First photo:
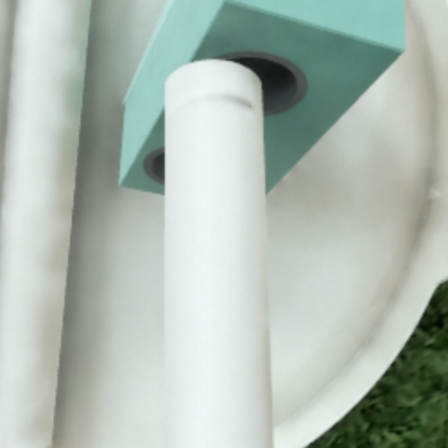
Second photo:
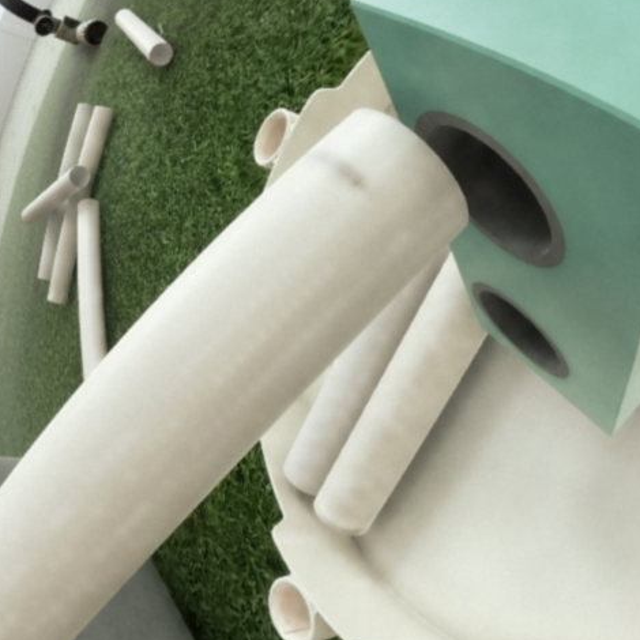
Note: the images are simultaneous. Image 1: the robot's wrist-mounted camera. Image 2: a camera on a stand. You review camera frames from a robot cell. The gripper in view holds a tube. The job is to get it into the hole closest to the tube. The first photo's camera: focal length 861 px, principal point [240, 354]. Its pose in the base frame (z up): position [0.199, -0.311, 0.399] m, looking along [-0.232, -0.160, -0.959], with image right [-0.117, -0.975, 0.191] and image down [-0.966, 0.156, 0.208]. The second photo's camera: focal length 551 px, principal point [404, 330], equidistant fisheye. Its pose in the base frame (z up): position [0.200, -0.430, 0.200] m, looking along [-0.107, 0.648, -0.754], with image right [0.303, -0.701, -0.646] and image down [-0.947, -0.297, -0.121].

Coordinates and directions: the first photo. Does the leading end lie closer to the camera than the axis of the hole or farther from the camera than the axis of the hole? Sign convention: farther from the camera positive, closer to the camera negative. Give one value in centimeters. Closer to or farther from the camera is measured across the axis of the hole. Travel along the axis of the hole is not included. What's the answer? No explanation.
-0.75
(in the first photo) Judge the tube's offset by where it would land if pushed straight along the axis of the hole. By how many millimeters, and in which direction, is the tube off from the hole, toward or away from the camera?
7.5 mm toward the camera
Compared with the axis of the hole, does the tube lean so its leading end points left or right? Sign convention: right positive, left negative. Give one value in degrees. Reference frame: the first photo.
-3
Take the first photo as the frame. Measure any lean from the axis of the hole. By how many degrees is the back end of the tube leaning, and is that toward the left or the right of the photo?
3°, toward the right.
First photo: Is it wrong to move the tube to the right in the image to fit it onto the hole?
No
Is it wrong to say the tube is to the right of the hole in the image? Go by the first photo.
Yes
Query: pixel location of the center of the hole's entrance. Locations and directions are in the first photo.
[250, 86]
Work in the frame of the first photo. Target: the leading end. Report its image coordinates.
[213, 88]
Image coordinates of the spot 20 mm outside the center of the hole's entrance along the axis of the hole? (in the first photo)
[248, 142]
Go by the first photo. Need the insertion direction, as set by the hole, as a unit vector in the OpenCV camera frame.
[0.04, -0.96, 0.27]
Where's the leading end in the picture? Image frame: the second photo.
[408, 170]
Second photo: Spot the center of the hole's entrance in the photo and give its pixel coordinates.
[486, 192]
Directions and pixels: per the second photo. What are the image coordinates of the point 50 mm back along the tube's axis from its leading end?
[211, 367]
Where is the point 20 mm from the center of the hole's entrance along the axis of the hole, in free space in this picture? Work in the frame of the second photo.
[406, 267]
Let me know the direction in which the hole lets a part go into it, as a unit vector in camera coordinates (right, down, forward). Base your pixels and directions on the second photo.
[0.71, -0.69, 0.10]
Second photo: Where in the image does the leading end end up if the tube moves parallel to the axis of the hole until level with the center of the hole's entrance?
[432, 149]
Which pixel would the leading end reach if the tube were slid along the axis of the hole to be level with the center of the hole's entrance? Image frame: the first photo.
[214, 70]
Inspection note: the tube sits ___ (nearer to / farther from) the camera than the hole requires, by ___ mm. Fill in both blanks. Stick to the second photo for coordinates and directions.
Farther from, 5.5 mm
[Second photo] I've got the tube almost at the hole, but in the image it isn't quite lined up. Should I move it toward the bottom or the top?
bottom
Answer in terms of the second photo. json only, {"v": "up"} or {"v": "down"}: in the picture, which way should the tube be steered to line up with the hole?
{"v": "down"}
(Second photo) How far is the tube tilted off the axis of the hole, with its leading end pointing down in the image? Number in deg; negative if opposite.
-2
